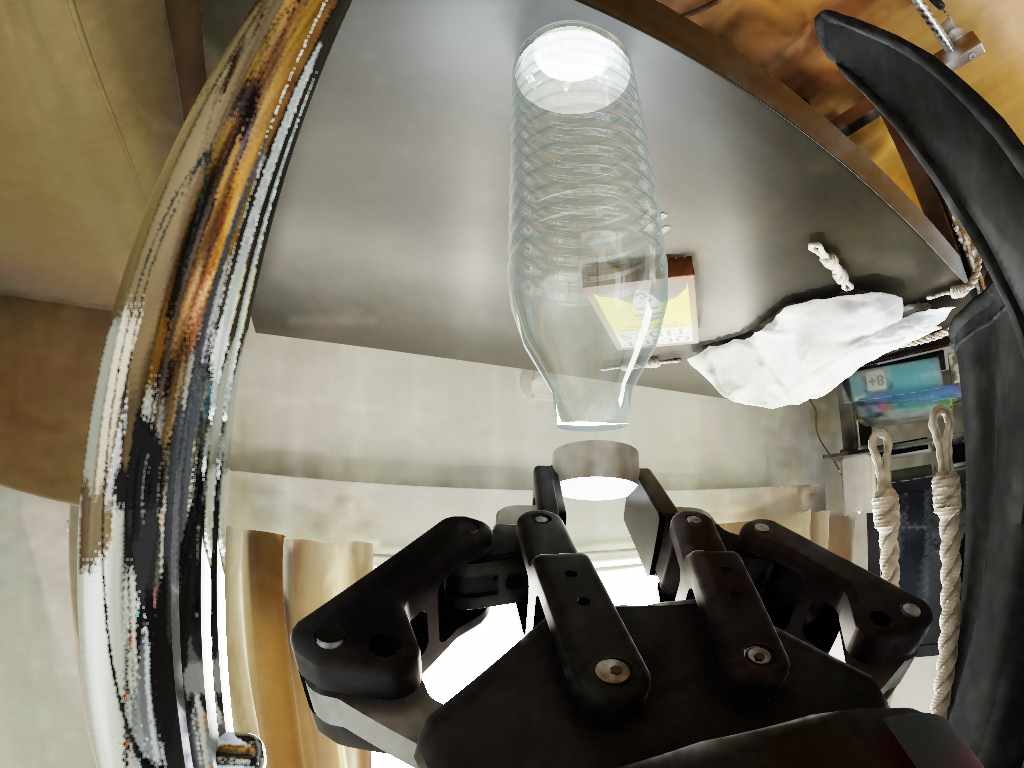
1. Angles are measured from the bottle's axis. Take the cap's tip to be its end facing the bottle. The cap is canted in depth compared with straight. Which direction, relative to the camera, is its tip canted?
Away from the camera

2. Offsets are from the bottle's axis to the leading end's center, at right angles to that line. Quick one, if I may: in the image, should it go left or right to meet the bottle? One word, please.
left

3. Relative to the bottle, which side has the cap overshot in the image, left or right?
Right

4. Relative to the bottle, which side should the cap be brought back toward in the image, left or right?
Left
